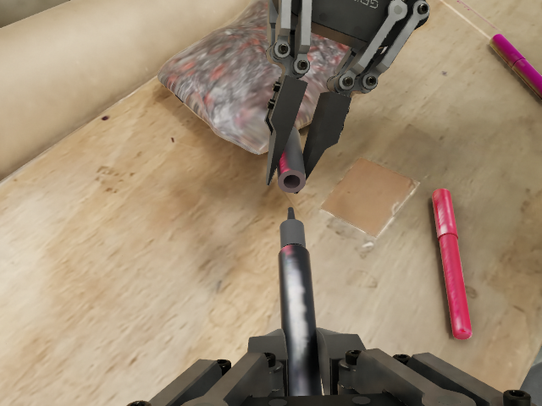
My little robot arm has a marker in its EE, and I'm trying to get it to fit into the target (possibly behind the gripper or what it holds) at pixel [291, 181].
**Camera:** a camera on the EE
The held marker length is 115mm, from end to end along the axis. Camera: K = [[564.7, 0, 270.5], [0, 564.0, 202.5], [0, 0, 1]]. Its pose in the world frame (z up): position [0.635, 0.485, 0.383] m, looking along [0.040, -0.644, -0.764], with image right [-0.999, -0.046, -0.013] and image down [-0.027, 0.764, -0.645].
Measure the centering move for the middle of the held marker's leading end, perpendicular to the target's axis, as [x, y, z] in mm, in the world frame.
[-2.7, 1.2, -6.8]
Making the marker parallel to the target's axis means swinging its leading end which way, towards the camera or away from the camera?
away
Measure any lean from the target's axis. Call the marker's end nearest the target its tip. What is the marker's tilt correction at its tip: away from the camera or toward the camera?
The tip needs 7° away from the camera.
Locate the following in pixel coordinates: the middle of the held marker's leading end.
(290, 208)
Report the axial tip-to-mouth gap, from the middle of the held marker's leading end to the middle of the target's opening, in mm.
31.8 mm
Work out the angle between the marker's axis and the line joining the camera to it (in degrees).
46°
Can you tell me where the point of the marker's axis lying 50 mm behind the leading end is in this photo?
(296, 292)
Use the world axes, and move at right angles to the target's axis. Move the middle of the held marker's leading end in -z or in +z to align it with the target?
-z
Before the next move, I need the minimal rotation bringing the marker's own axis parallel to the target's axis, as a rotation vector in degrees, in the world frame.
[7, 0, 0]
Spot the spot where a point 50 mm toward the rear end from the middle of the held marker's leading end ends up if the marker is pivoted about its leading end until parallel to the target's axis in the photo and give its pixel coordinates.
(297, 283)
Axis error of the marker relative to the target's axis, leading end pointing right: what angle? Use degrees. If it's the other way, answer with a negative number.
1
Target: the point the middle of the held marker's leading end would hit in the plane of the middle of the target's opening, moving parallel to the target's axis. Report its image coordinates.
(287, 171)
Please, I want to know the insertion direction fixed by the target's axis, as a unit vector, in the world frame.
[0.08, -0.98, -0.20]
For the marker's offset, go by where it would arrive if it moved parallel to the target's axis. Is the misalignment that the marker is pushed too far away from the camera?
No
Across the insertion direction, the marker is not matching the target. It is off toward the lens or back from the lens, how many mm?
Toward the lens, 7.1 mm.
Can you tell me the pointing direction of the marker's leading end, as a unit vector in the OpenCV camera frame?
[-0.02, -0.71, 0.71]
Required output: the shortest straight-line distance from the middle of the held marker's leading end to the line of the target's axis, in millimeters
7.4 mm
